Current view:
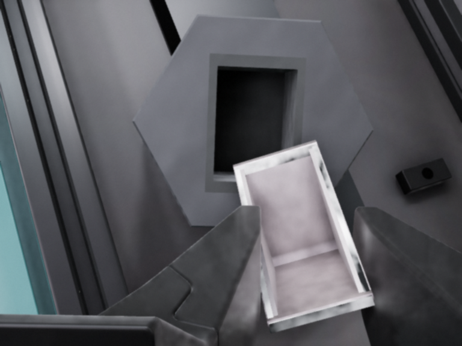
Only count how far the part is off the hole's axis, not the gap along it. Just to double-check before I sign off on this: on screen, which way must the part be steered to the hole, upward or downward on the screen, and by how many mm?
Upward, 17.9 mm
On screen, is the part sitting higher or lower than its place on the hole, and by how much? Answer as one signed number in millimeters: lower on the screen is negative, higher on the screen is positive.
-17.9 mm
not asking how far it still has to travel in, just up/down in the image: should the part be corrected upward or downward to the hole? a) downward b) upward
b
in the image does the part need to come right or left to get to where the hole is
left
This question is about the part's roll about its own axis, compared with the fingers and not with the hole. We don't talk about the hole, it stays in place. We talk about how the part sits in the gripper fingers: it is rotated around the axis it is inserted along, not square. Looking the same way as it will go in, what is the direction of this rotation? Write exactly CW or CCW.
CCW
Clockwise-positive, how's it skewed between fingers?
-17.4°
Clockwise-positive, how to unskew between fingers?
+17.4°
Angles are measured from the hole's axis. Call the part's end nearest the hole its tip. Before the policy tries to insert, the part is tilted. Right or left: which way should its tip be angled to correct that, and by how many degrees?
Left, 7.3 degrees
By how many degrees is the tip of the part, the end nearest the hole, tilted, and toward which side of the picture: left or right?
7.3° to the right
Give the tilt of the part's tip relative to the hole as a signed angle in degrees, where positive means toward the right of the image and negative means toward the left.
+7.3°
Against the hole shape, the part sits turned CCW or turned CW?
CCW
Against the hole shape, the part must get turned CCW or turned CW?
CW
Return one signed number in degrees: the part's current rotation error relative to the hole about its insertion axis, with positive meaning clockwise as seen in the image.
-19.8
